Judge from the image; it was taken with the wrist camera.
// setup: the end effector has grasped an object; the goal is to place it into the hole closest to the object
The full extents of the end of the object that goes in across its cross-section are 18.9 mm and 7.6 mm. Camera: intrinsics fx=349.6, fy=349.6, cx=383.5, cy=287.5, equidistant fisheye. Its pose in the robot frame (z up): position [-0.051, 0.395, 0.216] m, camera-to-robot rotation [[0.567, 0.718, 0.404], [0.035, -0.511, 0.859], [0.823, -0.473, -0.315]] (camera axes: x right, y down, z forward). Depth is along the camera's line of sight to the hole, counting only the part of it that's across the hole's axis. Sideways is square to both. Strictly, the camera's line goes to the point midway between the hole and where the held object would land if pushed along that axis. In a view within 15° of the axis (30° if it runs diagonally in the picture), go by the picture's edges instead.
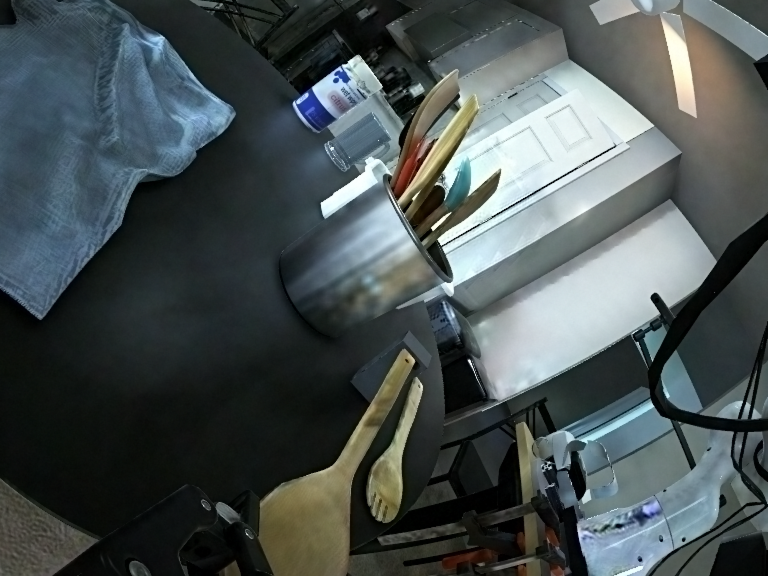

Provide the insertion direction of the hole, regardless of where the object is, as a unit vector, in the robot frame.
[0.39, 0.92, 0.00]

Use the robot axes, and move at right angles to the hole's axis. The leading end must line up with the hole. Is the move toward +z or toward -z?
-z

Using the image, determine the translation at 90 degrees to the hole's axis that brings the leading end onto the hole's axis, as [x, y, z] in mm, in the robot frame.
[11.5, -4.9, -4.9]

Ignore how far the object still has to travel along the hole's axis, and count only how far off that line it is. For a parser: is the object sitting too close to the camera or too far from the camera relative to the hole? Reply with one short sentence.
It is too close to the camera.

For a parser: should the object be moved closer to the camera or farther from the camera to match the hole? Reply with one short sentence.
It should be moved farther from the camera.

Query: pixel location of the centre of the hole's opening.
(412, 362)

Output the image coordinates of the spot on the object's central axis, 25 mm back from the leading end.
(403, 364)

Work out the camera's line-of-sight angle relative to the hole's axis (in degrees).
25

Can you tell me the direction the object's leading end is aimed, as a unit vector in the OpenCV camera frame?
[0.25, -0.18, 0.95]

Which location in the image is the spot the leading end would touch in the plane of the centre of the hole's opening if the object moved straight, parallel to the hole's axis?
(410, 351)

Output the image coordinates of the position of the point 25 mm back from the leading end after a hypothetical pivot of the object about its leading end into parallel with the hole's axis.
(403, 365)
